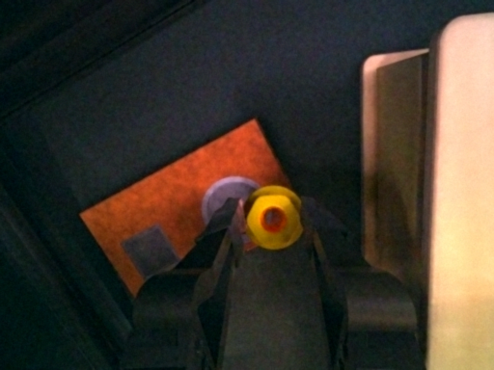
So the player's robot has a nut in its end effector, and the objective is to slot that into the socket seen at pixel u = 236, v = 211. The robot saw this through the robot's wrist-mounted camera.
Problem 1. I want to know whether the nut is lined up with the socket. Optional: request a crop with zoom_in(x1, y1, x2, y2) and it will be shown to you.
zoom_in(140, 70, 360, 290)
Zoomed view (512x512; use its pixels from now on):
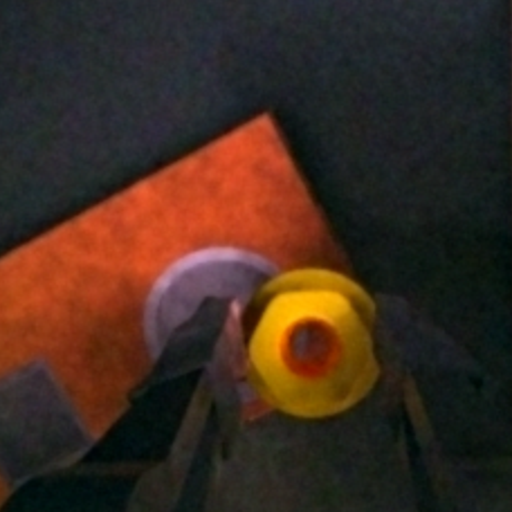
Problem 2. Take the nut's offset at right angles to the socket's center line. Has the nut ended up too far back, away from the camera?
No
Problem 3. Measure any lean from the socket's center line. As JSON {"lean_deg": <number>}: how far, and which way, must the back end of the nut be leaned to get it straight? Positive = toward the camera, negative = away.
{"lean_deg": -13}
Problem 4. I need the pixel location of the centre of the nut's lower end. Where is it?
[311, 341]
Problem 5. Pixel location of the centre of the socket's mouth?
[224, 328]
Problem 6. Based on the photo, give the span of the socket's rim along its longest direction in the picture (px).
141
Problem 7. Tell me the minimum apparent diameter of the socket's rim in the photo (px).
132
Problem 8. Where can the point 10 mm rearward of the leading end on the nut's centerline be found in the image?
[310, 346]
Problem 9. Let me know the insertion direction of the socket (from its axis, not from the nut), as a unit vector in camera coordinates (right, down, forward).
[0.08, -0.24, 0.97]
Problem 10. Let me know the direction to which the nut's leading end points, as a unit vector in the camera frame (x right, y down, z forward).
[0.10, -0.01, 1.00]
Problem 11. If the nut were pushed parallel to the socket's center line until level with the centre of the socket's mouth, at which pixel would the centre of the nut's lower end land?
[311, 308]
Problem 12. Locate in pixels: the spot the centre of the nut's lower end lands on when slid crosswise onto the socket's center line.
[212, 363]
